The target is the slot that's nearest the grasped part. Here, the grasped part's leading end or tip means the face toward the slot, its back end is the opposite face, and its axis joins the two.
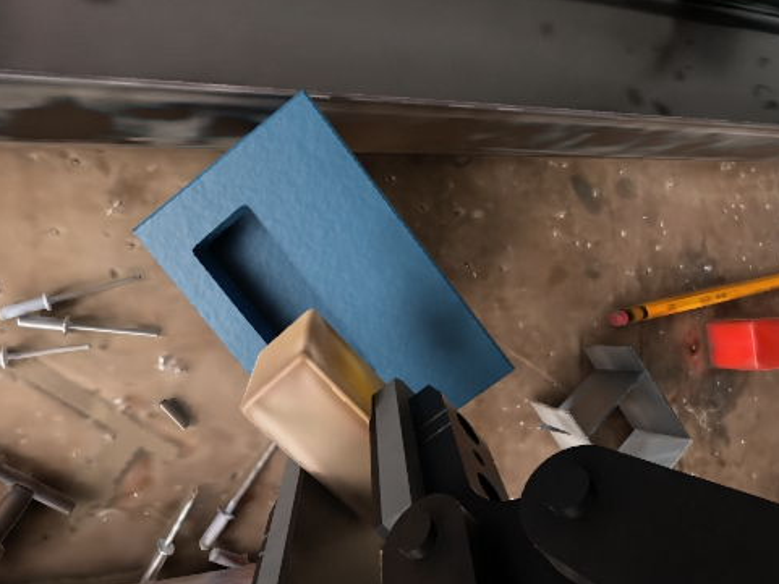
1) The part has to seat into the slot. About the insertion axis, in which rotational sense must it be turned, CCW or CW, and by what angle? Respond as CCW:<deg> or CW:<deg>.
CW:2

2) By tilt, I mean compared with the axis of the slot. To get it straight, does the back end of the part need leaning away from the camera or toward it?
Toward the camera

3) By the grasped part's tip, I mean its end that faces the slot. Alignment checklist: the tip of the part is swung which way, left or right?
left

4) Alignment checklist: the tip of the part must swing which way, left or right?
right

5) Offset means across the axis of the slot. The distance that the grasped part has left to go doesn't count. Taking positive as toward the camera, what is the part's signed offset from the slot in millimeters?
-9.4 mm

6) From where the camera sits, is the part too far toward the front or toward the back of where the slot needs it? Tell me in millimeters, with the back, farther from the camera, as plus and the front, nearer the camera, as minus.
+9.4 mm

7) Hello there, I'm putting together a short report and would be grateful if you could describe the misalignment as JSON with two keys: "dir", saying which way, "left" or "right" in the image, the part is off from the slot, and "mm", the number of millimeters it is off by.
{"dir": "right", "mm": 28.7}
